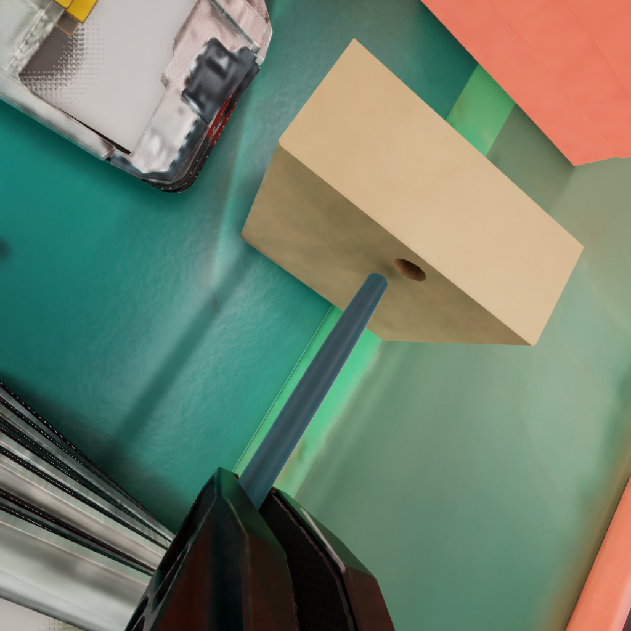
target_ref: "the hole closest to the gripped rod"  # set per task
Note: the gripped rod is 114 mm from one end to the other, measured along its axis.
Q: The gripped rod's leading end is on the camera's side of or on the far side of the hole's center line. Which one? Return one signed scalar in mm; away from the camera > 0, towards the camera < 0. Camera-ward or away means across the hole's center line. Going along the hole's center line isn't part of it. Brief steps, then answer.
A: Leading end at x=380, y=276, hole at x=409, y=270
Gap along the axis ≈ 3.2 mm
Pushed straight in, it lands at x=387, y=265
Its miss has a component of 7.3 px away from the camera
Scale that way ≈ 1.74 px/mm
Offset = 7.3 / 1.74 = 4.2 mm
So: 4.2
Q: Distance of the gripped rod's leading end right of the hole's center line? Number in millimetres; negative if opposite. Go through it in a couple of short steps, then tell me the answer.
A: Leading end at x=380, y=276, hole at x=409, y=270
Gap along the axis ≈ 3.2 mm
Pushed straight in, it lands at x=387, y=265
Its miss has a component of 21.1 px left
Scale that way ≈ 4.32 px/mm
Offset = 21.1 / 4.32 = 4.9 mm
So: -4.9
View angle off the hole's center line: 66°
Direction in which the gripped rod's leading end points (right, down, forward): [0.52, -0.83, 0.20]
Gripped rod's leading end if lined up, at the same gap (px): x=402, y=281
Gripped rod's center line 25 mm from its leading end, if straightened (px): x=325, y=366
